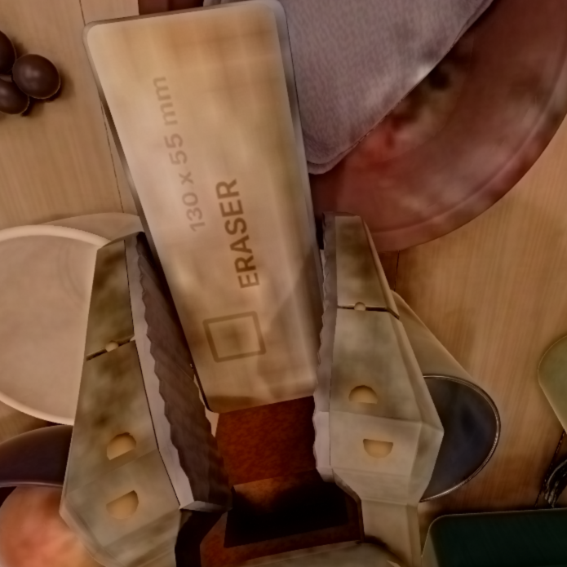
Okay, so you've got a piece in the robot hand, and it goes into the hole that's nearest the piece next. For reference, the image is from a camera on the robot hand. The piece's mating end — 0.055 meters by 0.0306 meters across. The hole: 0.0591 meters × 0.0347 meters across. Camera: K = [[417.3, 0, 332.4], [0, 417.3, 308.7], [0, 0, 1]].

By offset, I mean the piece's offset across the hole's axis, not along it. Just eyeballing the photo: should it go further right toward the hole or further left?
It should go further left.

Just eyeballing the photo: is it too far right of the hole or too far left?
It's too far right.

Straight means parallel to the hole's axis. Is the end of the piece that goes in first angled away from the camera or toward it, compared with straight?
toward

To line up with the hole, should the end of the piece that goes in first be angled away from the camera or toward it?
away

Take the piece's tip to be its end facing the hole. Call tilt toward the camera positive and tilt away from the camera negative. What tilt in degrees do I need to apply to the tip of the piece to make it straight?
-5°

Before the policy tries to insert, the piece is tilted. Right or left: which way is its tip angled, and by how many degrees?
Left, 2 degrees

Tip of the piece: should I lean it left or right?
Right.

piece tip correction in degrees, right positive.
2

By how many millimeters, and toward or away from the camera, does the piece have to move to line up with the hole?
2.3 mm toward the camera.
